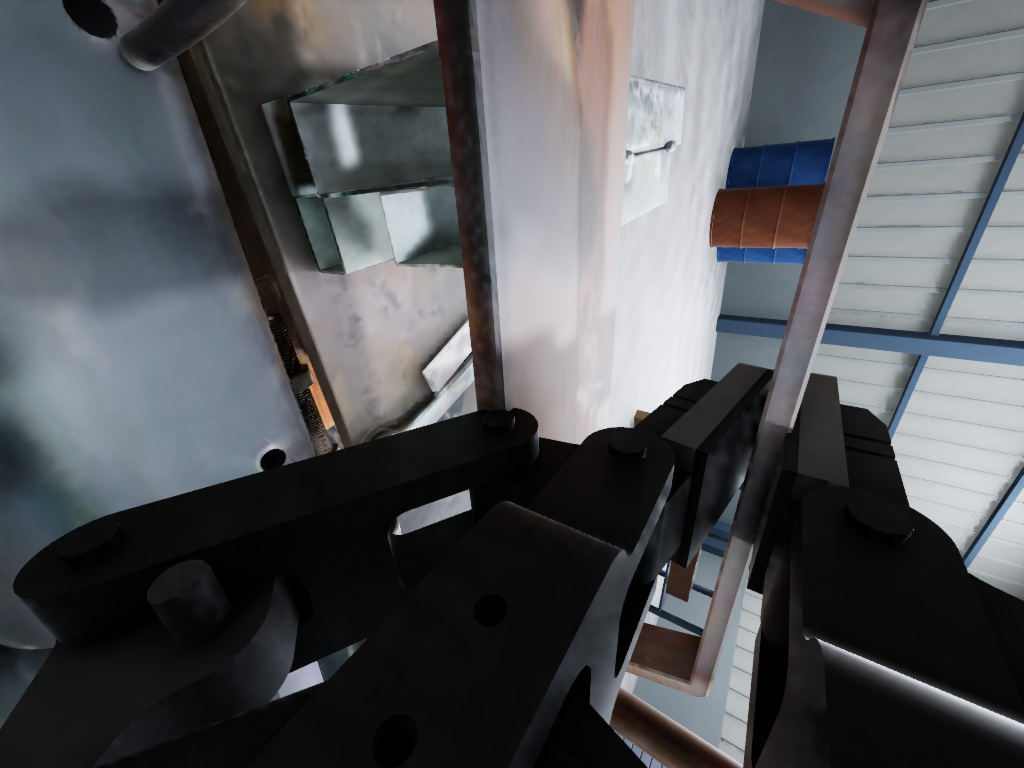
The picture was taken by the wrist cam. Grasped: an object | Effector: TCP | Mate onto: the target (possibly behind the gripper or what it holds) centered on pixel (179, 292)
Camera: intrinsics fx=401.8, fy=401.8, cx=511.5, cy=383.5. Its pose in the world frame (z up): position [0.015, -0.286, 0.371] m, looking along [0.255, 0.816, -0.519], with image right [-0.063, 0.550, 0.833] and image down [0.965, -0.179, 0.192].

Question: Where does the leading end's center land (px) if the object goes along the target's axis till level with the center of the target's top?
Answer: (213, 310)
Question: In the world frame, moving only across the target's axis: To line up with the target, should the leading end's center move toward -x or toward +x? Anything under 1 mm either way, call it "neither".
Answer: -x
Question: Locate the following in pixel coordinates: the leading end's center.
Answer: (223, 312)
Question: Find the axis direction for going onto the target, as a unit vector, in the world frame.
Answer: [0.00, 0.00, -1.00]
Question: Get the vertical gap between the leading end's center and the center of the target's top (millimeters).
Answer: 10
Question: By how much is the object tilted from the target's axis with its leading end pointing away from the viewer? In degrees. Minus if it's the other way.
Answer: 1
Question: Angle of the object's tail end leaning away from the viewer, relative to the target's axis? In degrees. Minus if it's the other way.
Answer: -1
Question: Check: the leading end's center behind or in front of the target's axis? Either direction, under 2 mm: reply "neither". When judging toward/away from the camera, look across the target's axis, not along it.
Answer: behind
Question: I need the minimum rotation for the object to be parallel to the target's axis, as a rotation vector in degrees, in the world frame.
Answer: [-1, -1, 0]
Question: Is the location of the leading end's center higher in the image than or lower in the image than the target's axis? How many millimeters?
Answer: 5 mm lower
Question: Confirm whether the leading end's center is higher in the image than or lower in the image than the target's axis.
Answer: lower
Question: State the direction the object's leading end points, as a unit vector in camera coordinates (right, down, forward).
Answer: [-0.82, -0.21, 0.53]
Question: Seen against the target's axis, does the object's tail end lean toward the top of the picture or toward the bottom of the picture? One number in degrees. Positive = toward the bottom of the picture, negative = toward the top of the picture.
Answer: 1
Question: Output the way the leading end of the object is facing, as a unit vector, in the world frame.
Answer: [-0.01, 0.01, -1.00]
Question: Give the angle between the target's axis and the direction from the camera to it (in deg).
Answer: 18
